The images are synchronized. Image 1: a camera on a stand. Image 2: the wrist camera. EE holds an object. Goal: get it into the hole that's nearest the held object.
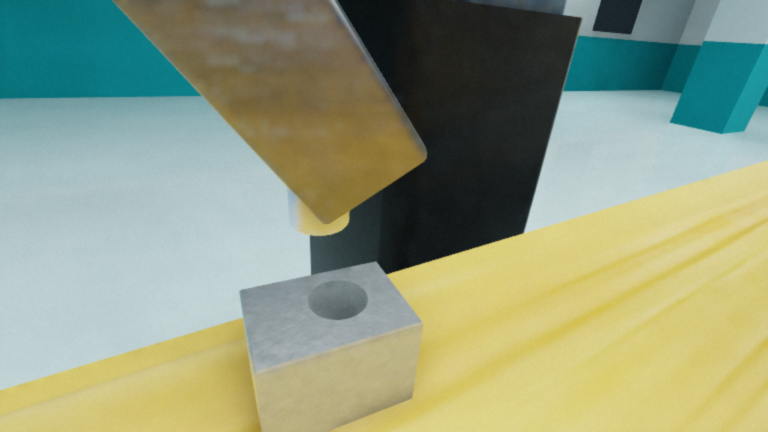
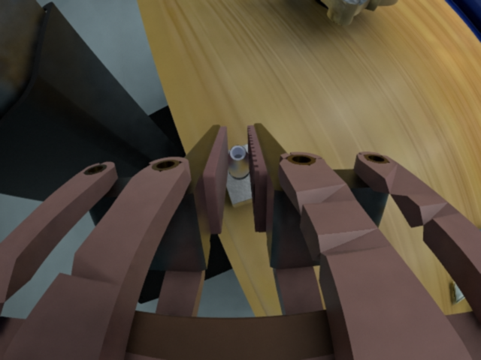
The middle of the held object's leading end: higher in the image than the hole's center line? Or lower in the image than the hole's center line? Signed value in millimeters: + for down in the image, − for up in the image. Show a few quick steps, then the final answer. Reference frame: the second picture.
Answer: Leading end at (239, 167), hole at (239, 169)
Gap along the axis ≈ 20.5 mm
Pushed straight in, it lands at (240, 175)
Its miss has a component of 6.0 px down in the image
Scale that way ≈ 1.55 px/mm
Offset = 6.0 / 1.55 = 3.9 mm
Final answer: +3.9
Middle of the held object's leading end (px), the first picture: (319, 221)
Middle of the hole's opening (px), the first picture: (338, 298)
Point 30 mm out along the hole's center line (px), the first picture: (339, 175)
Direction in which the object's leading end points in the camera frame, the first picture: [-0.07, 0.88, 0.47]
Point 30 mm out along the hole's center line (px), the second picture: (236, 155)
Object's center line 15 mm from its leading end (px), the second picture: (238, 159)
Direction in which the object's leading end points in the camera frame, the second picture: [0.02, 0.19, 0.98]
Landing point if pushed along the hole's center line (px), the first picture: (320, 301)
